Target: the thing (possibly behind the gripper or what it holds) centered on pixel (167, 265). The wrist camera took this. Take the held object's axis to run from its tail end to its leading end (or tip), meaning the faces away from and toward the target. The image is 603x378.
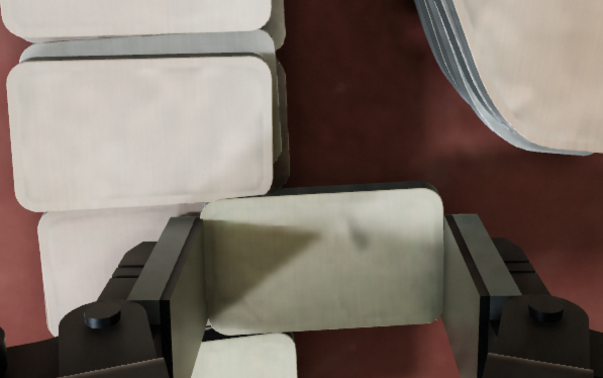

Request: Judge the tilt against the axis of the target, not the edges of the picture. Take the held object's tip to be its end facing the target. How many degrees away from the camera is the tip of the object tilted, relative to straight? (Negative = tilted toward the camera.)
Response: 2°

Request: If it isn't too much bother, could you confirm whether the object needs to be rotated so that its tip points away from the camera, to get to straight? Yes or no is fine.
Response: No

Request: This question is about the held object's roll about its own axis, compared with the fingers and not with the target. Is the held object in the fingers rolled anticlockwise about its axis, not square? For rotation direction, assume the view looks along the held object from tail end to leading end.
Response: Yes

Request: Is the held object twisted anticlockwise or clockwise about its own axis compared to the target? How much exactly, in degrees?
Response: Anticlockwise, 1°

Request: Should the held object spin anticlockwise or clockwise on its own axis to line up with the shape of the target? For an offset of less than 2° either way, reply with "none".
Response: none

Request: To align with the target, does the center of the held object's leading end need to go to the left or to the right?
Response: Left

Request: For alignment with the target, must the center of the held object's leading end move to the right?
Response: No

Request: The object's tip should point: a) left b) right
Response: a

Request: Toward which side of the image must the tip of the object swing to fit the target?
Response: Left
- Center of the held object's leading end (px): (324, 252)
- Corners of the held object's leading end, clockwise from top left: (201, 192), (439, 179), (442, 311), (212, 324)
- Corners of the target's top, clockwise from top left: (33, 210), (282, 186), (289, 316), (50, 347)
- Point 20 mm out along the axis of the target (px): (162, 316)
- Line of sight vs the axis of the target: 25°
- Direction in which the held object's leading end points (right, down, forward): [-0.03, -0.17, 0.98]
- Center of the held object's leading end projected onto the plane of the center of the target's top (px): (321, 244)
